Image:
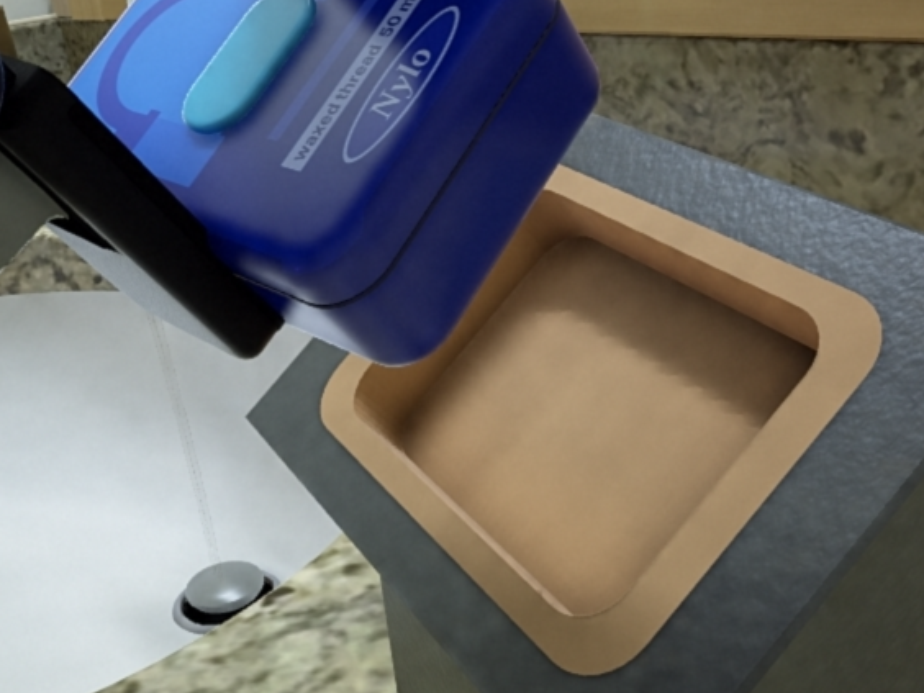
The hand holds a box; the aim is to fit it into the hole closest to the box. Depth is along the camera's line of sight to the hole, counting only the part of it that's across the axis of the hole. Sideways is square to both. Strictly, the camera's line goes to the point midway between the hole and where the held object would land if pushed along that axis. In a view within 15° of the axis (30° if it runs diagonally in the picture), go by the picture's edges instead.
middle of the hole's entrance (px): (552, 370)
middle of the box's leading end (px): (341, 171)
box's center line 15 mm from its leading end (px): (264, 84)
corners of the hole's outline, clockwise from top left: (527, 179), (844, 327), (587, 640), (339, 400)
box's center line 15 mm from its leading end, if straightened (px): (250, 82)
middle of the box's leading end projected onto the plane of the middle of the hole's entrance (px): (523, 350)
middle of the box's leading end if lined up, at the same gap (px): (368, 187)
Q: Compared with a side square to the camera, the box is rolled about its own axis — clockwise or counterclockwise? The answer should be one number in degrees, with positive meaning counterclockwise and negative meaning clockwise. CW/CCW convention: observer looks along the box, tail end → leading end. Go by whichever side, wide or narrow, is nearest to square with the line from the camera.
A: +22
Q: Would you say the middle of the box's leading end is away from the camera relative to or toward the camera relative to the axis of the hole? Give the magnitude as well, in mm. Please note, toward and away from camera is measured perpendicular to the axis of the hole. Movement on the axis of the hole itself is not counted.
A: away, 7 mm
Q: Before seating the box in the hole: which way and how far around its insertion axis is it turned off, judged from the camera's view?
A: counterclockwise 13°
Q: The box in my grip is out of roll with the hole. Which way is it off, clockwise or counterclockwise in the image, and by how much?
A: Counterclockwise, by 13°.
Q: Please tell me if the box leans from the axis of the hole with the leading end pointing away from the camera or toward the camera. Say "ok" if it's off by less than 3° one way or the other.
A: away
